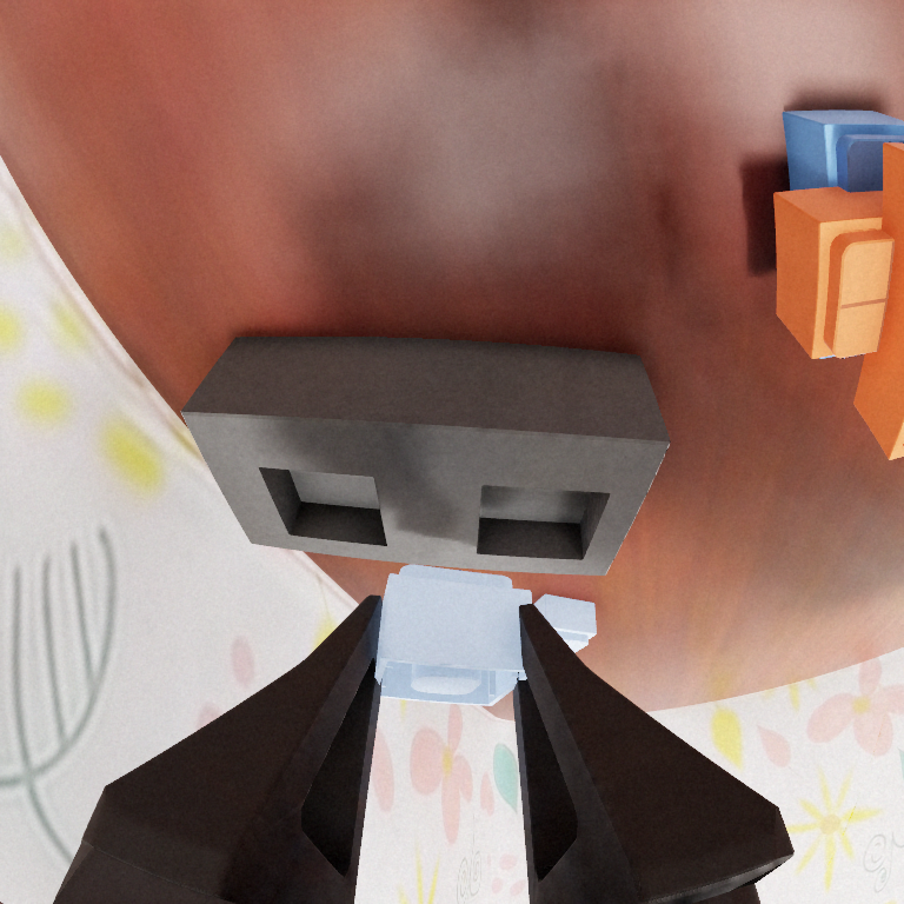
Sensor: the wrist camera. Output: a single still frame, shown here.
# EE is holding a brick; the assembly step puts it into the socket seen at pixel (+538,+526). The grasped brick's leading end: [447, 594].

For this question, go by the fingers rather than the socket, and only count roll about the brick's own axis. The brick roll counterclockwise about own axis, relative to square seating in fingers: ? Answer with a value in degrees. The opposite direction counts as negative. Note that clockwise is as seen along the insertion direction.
-12.9
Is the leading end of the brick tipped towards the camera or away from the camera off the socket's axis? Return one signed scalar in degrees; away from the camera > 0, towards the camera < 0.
+0.7
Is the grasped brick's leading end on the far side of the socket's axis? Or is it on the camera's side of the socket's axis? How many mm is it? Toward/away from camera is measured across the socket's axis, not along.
camera's side, 4 mm
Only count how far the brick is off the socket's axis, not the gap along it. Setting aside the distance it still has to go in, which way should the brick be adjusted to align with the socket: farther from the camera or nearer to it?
Farther
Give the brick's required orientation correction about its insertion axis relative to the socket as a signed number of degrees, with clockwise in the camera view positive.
-12.9°
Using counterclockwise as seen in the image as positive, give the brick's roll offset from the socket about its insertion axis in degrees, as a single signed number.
-12.9
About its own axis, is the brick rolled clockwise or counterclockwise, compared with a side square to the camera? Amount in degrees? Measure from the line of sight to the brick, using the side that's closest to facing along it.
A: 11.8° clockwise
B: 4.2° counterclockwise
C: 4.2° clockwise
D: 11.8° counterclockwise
A
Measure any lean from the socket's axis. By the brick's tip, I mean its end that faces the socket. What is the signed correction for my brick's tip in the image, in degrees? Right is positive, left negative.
4.5°
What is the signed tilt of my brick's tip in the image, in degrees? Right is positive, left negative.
-4.5°
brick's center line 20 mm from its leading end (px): [445, 670]
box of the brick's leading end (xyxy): [388, 561, 515, 620]
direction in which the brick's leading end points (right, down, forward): [0.02, -0.71, 0.71]
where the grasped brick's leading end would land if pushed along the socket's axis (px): [456, 514]
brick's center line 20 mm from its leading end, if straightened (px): [439, 670]
